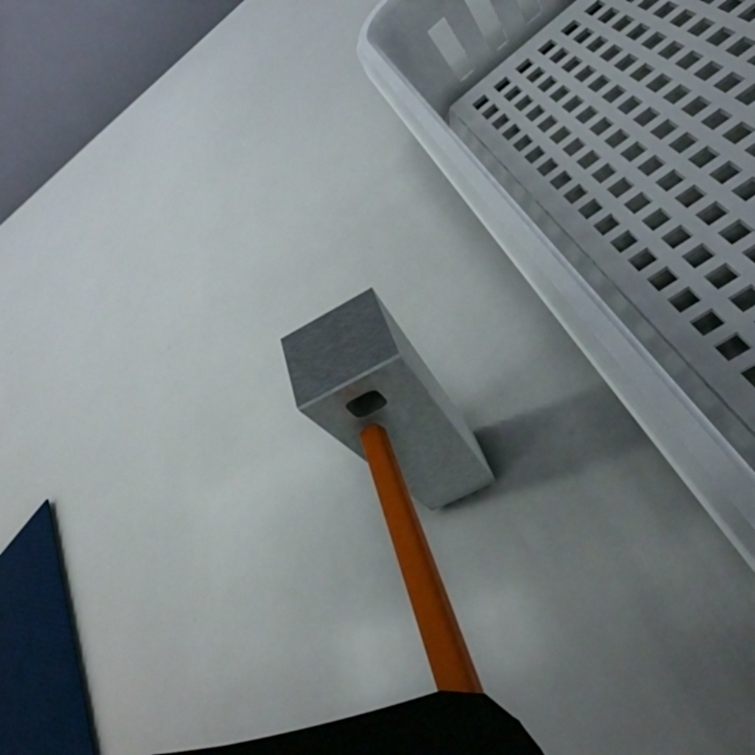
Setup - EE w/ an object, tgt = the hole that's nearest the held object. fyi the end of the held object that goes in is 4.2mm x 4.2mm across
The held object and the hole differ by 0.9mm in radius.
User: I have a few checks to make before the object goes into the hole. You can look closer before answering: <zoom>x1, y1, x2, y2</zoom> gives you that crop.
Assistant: <zoom>280, 310, 560, 590</zoom>
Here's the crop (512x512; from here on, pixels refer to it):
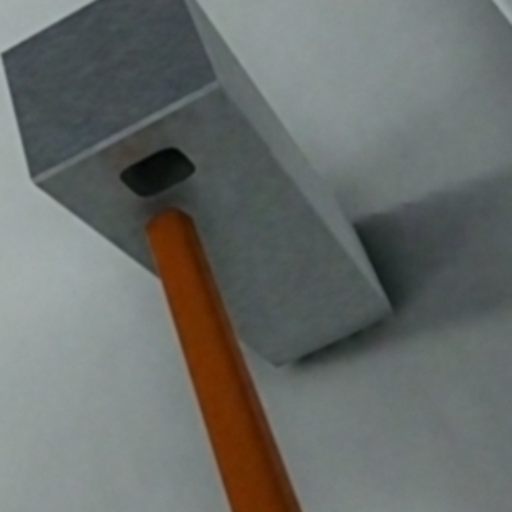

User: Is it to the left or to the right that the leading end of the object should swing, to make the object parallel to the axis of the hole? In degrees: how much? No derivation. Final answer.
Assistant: 0°

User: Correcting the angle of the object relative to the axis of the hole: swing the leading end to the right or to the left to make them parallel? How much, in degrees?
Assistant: 0°

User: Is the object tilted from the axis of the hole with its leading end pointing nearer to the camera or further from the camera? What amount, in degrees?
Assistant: Further, 1°

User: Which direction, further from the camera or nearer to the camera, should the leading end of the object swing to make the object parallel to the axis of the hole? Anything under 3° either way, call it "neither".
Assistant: neither

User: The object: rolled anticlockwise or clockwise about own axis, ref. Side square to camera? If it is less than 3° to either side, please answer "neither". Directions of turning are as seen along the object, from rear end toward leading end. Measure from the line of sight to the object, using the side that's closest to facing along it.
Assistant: Anticlockwise

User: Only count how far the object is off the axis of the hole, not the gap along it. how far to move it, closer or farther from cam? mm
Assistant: closer, 6.2 mm

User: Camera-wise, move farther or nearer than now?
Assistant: Nearer

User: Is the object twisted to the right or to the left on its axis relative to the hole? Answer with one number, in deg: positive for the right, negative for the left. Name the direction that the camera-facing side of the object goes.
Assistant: -7

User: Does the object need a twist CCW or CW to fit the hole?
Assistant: It needs a 7° twist CW.

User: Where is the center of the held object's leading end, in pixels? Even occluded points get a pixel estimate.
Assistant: (167, 219)

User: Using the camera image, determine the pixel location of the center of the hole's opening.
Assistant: (158, 172)

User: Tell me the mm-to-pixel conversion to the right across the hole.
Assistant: 11.2

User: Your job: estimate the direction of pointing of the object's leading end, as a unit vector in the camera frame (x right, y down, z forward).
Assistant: [-0.29, -0.76, 0.59]

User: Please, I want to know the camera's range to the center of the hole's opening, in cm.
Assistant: 8.4 cm

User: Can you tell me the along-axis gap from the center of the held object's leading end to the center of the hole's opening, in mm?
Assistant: 1.2 mm

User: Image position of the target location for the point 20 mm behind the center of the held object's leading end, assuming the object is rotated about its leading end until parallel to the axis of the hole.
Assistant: (235, 421)

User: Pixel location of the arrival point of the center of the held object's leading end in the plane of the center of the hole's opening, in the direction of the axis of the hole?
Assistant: (163, 208)
